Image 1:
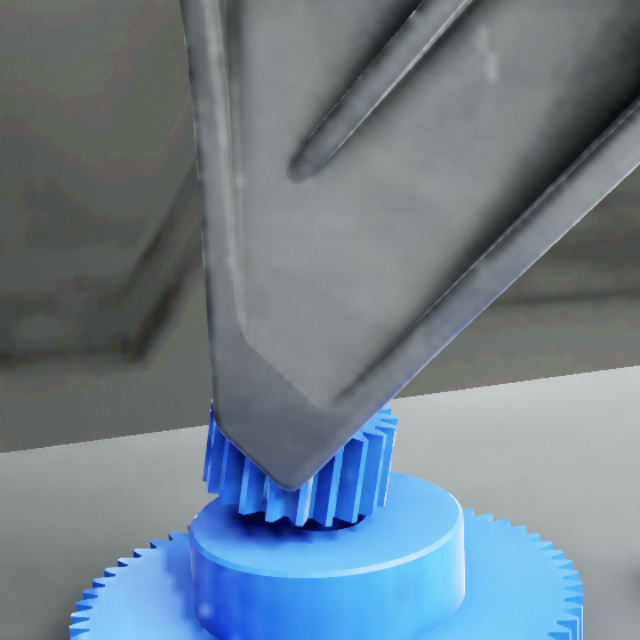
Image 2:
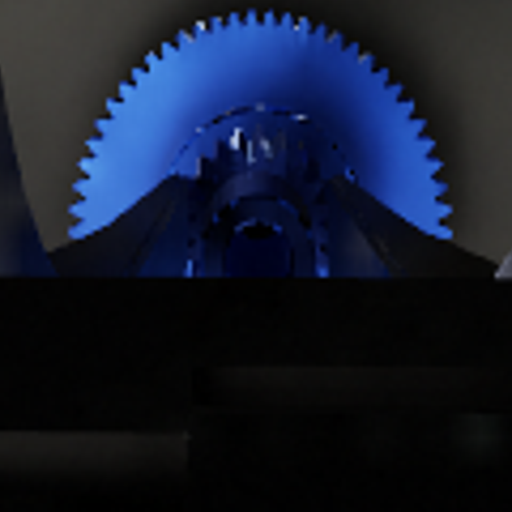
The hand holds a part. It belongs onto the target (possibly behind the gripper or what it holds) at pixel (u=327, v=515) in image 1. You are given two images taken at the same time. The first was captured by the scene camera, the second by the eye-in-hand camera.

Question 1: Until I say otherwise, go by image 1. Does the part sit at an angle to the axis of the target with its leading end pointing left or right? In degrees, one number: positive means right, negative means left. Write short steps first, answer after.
Leading end at [295, 487]
10 mm back along its center line: [305, 410]
If it were straight, that would be at [291, 409]
The difference has a component of 14.5 px right
At about 8.35 px/mm, that's 14.5 / 8.35 = 1.7 mm
Its back end leans asin(1.7 / 10) = 10° that way, so its leading end points left
So: -10

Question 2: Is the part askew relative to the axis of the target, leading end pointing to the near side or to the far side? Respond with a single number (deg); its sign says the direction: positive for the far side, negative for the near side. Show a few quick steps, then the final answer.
If it were straight, the part would be seen about 69° from end-on
It's seen about 67° from end-on
Its back end leans 69 - 67 = 2° to the near side, so its leading end points to the far side
So: 2
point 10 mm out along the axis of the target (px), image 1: [323, 438]
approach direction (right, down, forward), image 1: [0.02, 0.97, 0.23]
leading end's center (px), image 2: [256, 207]
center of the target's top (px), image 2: [260, 232]
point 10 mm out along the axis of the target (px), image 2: [260, 243]
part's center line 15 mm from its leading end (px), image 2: [257, 246]
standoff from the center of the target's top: 3.9 mm
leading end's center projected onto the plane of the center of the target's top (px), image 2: [256, 204]
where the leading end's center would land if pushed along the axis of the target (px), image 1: [297, 517]

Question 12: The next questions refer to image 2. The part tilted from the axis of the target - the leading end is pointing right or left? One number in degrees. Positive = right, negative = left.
-1

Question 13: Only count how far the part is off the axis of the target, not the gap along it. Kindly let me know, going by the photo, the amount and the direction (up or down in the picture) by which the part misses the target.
Up, 3.6 mm
